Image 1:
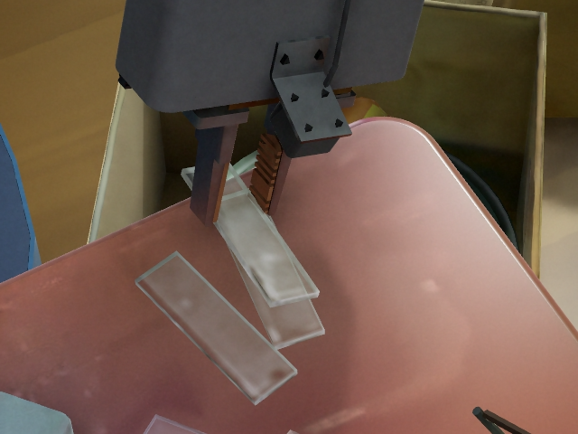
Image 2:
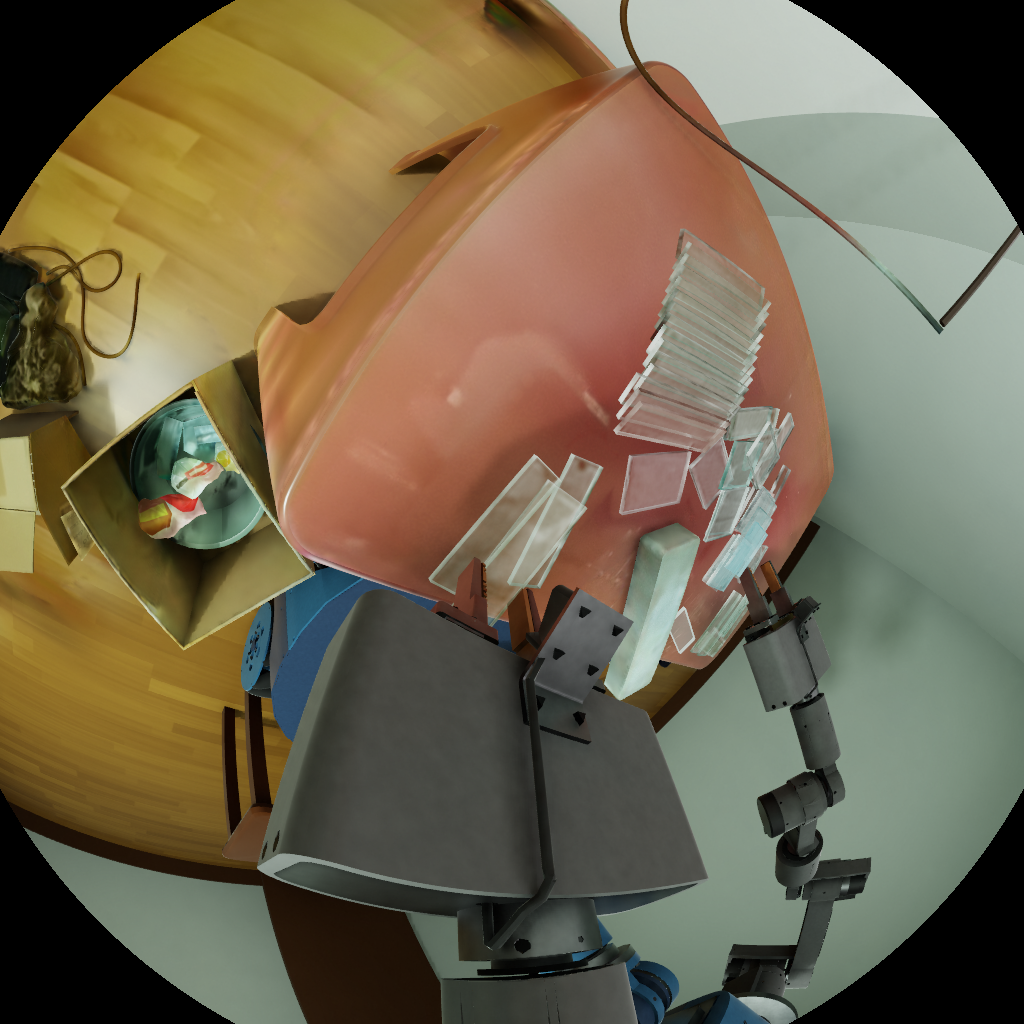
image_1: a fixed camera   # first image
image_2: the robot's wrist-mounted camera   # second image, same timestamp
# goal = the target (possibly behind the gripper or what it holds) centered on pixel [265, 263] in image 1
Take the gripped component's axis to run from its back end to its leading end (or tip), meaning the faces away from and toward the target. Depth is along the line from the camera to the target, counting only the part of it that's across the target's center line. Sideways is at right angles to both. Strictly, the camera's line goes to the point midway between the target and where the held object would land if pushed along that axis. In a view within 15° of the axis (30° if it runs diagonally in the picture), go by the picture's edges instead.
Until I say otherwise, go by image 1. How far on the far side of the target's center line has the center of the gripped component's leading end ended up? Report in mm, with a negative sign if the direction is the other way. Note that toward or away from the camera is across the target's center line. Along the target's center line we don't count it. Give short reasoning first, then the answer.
Image 1: leading end at (247, 234), target at (265, 263)
Image 2: leading end at (513, 561), target at (496, 531)
Let g be the gap along the axis, d the offset away from image 1's camera, and s the offset to the right in image 1
s ≈ -7.3 mm
In image 1 it looks 14.2 mm out along the axis: 0.58 g + 0.82 d + 0.01 s = 14.2
In image 2 it looks 18.2 mm out along the axis: 0.64 g - 0.09 d - 0.76 s = 18.2
Solving: g = 20.2 mm, d = 3.1 mm
Answer: +3.1

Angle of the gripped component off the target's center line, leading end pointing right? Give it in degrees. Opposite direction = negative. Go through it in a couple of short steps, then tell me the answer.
Leading end at (247, 234)
10 mm back along its center line: (252, 219)
If it were straight, that would be at (246, 222)
The difference has a component of 6.2 px right
At about 2.13 px/mm, that's 6.2 / 2.13 = 2.9 mm
Its back end leans asin(2.9 / 10) = 17° that way, so its leading end points left
Answer: -17

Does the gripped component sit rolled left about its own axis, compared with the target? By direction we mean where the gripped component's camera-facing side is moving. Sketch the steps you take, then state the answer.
Across its leading end, its midline runs from (224, 239) to (271, 230)
Matched to the target, that would run from (222, 237) to (272, 232)
So it's rolled about 7° right
Answer: no

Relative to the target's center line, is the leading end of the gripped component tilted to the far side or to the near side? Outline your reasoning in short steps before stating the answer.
Leading end at (247, 234)
10 mm back along its center line: (252, 219)
If it were straight, that would be at (246, 222)
The difference has a component of 3.2 px to the far side
At about 1.71 px/mm, that's 3.2 / 1.71 = 1.9 mm
Its back end leans asin(1.9 / 10) = 11° that way, so its leading end points to the near side
Answer: near side

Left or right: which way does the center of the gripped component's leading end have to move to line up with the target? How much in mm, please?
7.3 mm right
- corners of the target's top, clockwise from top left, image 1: (207, 201), (256, 185), (325, 329), (274, 347)
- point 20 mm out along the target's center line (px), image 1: (263, 239)
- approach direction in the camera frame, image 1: [0.03, 0.59, 0.81]
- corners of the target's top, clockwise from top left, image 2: (537, 455), (562, 481), (461, 597), (429, 581)
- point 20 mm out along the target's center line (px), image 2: (513, 549)
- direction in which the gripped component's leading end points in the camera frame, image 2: [-0.16, -0.33, 0.93]
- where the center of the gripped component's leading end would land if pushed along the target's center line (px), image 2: (497, 542)
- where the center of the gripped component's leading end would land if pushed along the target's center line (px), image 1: (249, 259)

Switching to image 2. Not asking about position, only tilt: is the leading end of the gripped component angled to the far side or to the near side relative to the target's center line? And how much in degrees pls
18 degrees to the far side
